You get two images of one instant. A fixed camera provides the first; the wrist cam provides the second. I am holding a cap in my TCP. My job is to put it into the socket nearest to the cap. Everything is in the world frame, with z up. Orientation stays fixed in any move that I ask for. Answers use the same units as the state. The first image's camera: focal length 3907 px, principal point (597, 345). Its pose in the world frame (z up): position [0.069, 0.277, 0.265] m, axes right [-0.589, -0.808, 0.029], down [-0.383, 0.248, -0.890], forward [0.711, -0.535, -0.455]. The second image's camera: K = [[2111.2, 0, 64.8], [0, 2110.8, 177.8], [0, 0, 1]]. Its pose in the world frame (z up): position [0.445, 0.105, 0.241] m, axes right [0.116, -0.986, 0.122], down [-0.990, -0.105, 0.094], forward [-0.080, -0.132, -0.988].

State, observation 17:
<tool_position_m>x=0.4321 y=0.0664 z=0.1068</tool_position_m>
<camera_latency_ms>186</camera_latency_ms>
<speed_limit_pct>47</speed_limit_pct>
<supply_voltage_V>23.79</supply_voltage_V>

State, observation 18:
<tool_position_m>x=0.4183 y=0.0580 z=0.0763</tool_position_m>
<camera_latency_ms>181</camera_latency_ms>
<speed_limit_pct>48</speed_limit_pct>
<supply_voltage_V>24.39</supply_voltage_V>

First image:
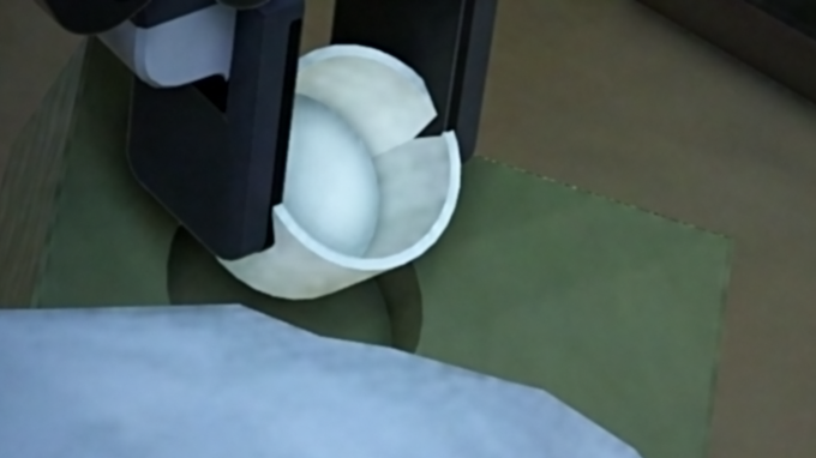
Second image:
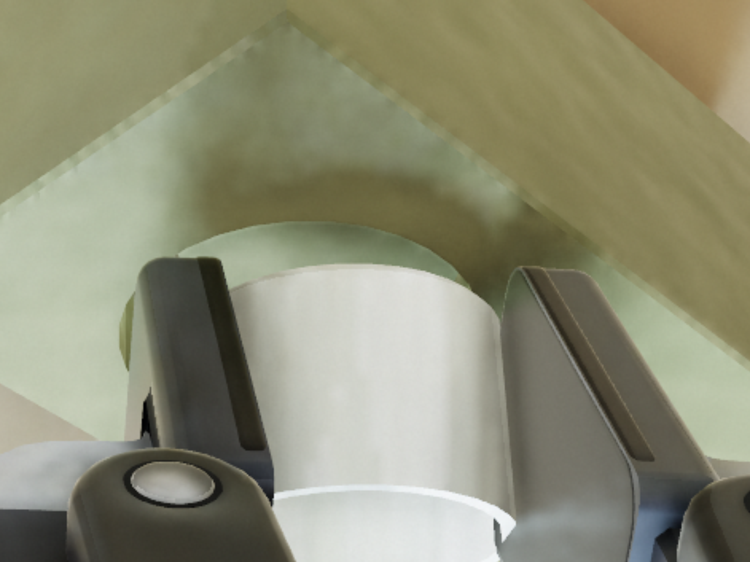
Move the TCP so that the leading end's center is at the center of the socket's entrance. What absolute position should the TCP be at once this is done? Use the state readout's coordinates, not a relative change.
x=0.4154 y=0.0583 z=0.0644
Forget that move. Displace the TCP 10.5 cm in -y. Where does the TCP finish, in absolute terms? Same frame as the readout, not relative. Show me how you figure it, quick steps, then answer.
Now at x=0.4183 y=0.0580 z=0.0763
Move by x=0.0000 y=-0.1050 z=0.0000
x: 0.4183 + 0.0000 = 0.4183
y: 0.0580 - 0.1050 = -0.0470
z: 0.0763 + 0.0000 = 0.0763
=> x=0.4183 y=-0.0470 z=0.0763
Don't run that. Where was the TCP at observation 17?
x=0.4321 y=0.0664 z=0.1068
